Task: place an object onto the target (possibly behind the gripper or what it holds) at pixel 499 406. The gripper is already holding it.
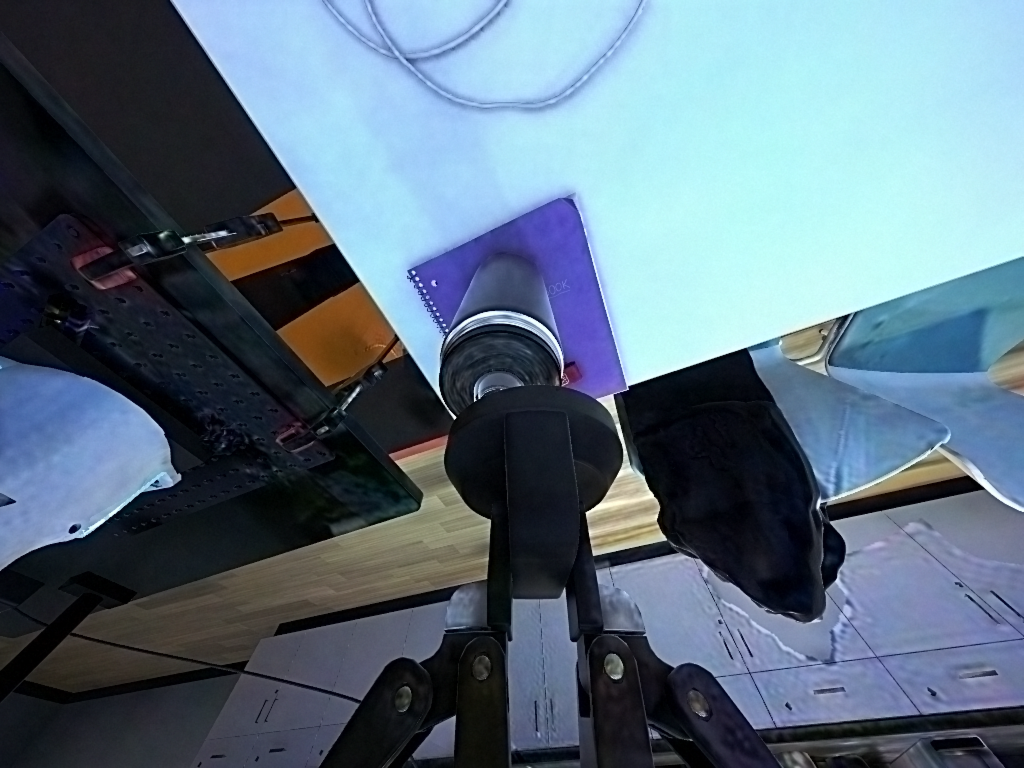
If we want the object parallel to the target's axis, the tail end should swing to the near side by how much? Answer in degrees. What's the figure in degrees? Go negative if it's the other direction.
10
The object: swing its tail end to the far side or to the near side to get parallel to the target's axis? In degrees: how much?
10° to the near side
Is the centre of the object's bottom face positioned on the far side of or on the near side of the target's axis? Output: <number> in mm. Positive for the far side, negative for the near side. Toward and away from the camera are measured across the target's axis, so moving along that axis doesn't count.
-4
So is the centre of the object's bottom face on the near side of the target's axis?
Yes
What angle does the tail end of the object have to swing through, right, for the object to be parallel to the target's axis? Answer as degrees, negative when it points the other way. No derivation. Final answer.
-1
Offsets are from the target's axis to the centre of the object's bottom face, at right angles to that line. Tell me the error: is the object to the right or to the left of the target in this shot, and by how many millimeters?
To the right, 17 millimeters
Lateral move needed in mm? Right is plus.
-17 mm
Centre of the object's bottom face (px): [531, 444]
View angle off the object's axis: 53°
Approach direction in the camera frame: [0.01, -0.54, 0.84]
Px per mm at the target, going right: 1.8
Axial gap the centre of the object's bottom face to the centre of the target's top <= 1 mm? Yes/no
No
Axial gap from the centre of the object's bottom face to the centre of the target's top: 34 mm
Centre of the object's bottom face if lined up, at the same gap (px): [495, 450]
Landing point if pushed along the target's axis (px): [529, 401]
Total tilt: 10°
